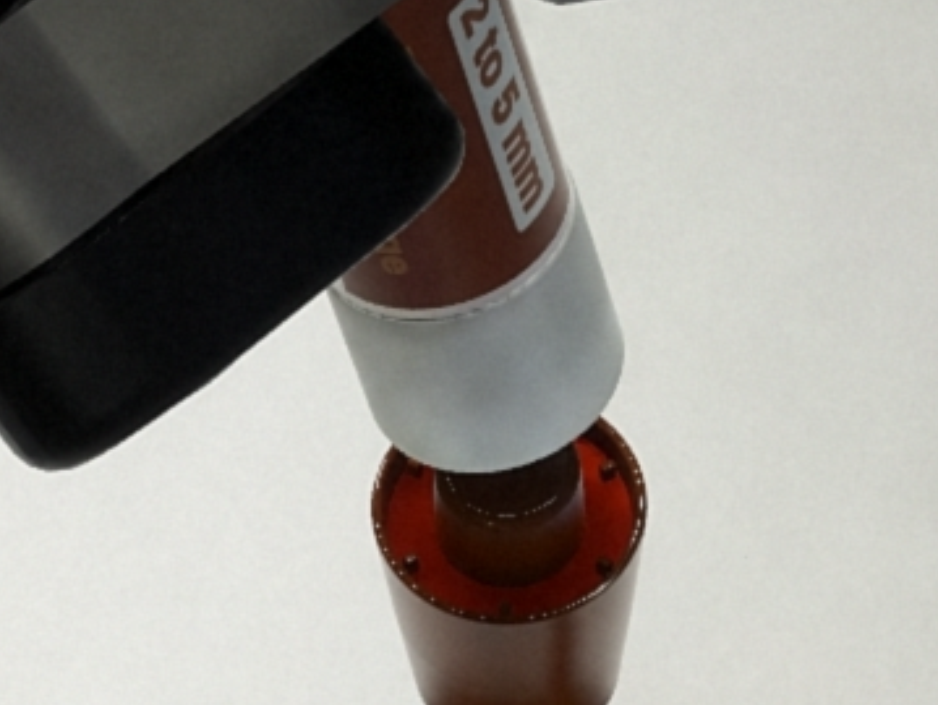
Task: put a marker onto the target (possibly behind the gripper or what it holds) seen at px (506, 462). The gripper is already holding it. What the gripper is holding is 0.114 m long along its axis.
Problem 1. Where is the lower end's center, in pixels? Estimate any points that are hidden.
x=496, y=371
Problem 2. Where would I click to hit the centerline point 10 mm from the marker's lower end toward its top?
x=463, y=276
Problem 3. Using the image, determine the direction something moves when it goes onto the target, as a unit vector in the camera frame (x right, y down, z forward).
[0.06, 0.52, 0.85]
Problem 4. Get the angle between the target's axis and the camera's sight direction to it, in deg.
31
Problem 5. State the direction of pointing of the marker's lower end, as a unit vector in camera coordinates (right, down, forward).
[0.25, 0.63, 0.74]
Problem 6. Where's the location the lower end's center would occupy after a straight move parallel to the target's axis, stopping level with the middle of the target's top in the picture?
x=499, y=417
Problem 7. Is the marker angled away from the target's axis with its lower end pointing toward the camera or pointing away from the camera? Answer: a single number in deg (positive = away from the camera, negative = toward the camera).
-9
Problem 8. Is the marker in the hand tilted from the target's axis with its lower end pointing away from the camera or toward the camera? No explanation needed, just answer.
Toward
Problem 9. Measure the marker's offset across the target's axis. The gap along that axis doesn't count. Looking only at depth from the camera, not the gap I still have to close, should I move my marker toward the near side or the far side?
Toward the near side.
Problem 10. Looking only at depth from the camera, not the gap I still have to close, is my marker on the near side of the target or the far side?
It's on the far side.
